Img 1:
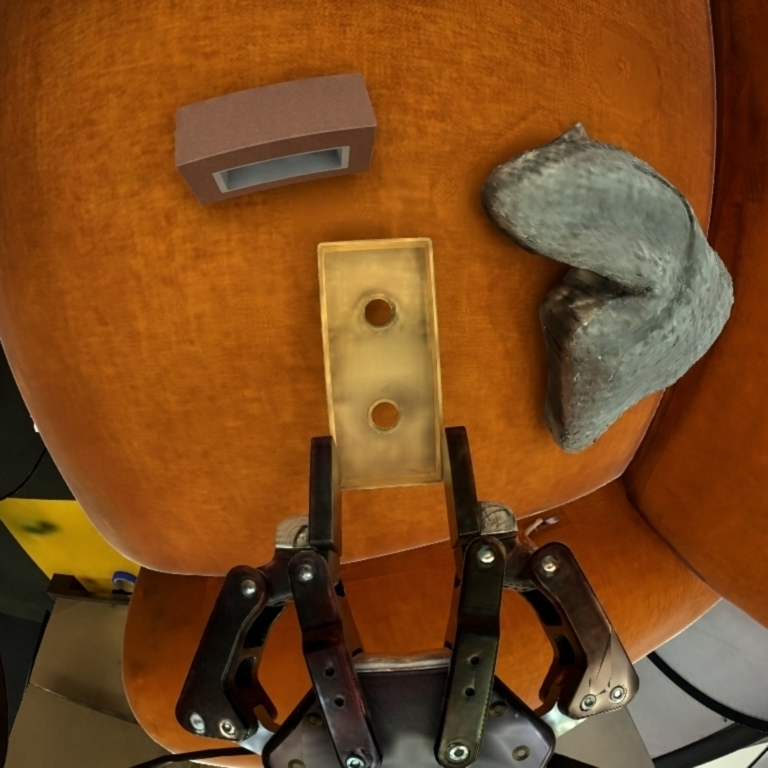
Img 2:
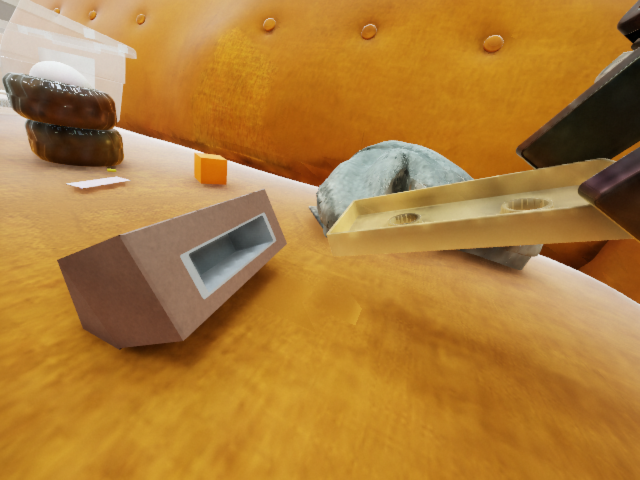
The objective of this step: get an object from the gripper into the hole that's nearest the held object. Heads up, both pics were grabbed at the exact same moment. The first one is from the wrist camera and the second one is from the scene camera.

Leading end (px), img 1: [374, 242]
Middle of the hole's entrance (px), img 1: [282, 168]
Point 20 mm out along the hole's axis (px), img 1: [289, 214]
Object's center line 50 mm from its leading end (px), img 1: [382, 382]
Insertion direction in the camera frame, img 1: [-0.22, -0.98, 0.01]
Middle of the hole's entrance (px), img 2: [241, 246]
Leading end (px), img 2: [343, 224]
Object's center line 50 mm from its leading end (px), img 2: [480, 207]
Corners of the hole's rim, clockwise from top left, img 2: [188, 254], [262, 215], [273, 241], [208, 292]
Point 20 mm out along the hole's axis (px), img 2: [287, 232]
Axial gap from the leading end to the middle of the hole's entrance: 32.6 mm
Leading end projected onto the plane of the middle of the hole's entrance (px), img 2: [281, 241]
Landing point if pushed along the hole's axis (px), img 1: [356, 169]

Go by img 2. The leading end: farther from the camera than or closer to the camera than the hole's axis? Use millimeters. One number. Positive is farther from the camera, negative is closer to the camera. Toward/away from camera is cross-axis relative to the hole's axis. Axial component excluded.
28.9

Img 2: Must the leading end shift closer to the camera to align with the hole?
Yes

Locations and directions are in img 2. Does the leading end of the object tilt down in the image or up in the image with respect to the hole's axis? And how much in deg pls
Up, 8°

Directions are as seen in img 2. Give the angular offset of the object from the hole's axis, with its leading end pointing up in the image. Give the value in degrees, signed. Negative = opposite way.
8

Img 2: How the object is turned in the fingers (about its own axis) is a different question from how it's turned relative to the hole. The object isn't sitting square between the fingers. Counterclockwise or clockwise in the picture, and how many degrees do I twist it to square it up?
Counterclockwise, 3°

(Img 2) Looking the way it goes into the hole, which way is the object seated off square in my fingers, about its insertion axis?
Clockwise

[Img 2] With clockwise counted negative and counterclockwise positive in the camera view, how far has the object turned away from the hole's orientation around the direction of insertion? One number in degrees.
+5°

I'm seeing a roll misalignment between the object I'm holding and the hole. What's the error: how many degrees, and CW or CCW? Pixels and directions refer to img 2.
5° CCW

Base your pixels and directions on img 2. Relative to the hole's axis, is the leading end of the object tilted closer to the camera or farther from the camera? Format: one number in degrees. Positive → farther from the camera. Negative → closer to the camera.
7

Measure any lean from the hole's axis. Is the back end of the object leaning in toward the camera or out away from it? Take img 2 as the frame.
toward
